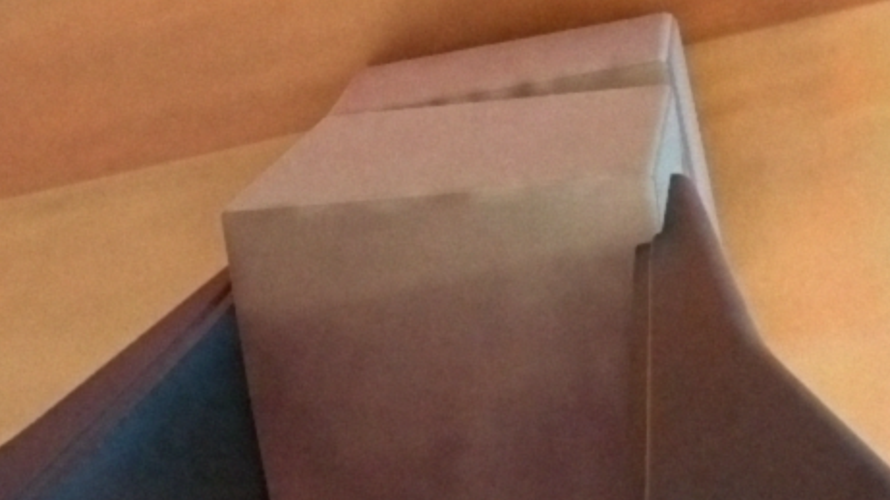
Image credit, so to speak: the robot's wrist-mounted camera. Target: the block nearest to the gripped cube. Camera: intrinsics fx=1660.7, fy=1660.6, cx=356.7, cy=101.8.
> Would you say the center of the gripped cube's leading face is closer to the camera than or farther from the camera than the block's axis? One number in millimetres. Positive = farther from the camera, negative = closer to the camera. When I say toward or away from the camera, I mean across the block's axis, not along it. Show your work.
Leading end at [514, 267], block at [525, 247]
Gap along the axis ≈ 4.1 mm
Pushed straight on, it lands at [519, 248]
Its miss has a component of 3.0 px farther from the camera
Scale that way ≈ 10.54 px/mm
Offset = 3.0 / 10.54 = 0.3 mm
Answer: 0.3
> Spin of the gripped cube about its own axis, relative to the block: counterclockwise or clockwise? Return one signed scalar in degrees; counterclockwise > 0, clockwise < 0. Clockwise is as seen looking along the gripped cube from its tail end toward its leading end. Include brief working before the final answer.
Across its leading end, its midline runs from [345, 279] to [692, 255]
Matched to the block, that would run from [347, 292] to [689, 241]
So it's rolled about 5° clockwise
Answer: -5
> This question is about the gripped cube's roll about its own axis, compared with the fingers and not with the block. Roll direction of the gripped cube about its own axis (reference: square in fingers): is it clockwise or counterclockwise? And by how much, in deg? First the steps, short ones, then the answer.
Across its leading end, its midline runs from [345, 279] to [692, 255]
Square in the fingers, that would run from [348, 293] to [689, 239]
So it's rolled about 5° clockwise
Answer: 5 degrees clockwise
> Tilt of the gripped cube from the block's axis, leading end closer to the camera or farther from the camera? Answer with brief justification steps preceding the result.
Leading end at [514, 267]
20 mm back along its center line: [478, 350]
If it were straight, that would be at [482, 376]
The difference has a component of 22.8 px closer to the camera
At about 12.14 px/mm, that's 22.8 / 12.14 = 1.9 mm
Its tail end leans asin(1.9 / 20) = 5° that way, so its leading end points farther from the camera
Answer: farther
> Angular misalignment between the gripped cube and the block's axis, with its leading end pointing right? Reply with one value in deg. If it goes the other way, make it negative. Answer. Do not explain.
2
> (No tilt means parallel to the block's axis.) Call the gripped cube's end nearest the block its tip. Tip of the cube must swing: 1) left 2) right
1
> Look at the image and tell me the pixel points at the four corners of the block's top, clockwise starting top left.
[315, 118], [671, 55], [736, 376], [394, 419]
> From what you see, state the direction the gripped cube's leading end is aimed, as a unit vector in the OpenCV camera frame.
[0.22, -0.21, 0.95]
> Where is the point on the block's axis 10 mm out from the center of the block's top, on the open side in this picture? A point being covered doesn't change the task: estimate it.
[511, 294]
